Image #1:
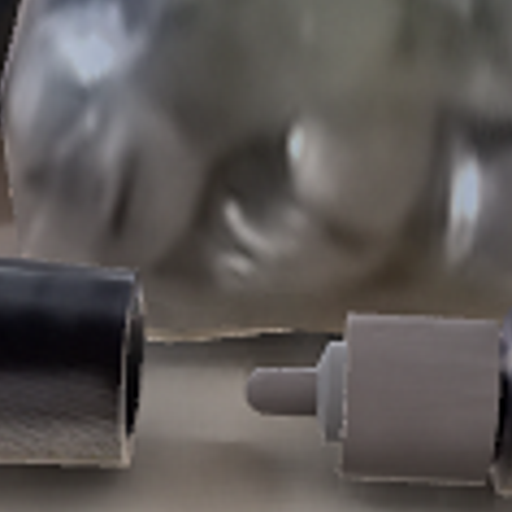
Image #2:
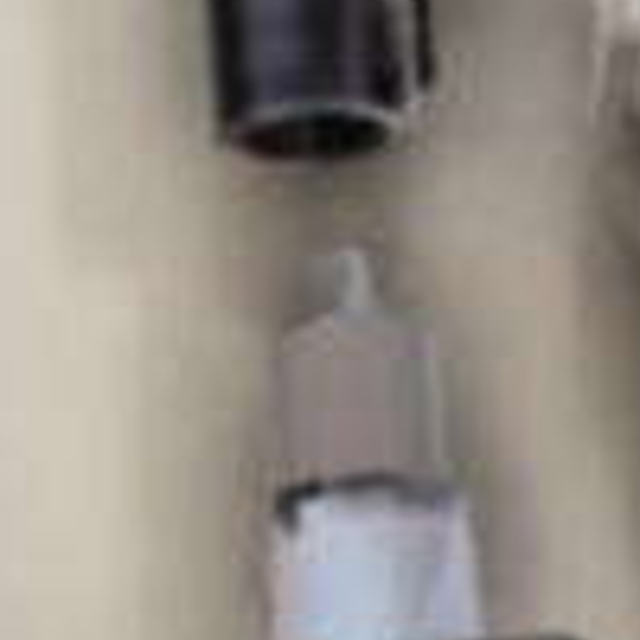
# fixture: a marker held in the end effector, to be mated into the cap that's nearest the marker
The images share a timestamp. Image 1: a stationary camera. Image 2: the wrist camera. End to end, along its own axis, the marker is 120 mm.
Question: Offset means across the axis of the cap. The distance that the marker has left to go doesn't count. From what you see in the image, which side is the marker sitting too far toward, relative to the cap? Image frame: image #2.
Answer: The right
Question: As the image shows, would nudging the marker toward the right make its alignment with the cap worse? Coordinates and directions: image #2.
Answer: Yes
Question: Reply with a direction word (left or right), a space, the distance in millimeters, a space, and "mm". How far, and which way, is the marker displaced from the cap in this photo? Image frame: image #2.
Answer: right 1.7 mm
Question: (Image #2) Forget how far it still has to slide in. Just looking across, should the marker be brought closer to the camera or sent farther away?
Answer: closer
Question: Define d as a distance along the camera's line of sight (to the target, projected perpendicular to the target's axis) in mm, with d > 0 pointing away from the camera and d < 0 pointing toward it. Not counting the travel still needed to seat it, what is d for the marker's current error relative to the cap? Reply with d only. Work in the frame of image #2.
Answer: 2.0
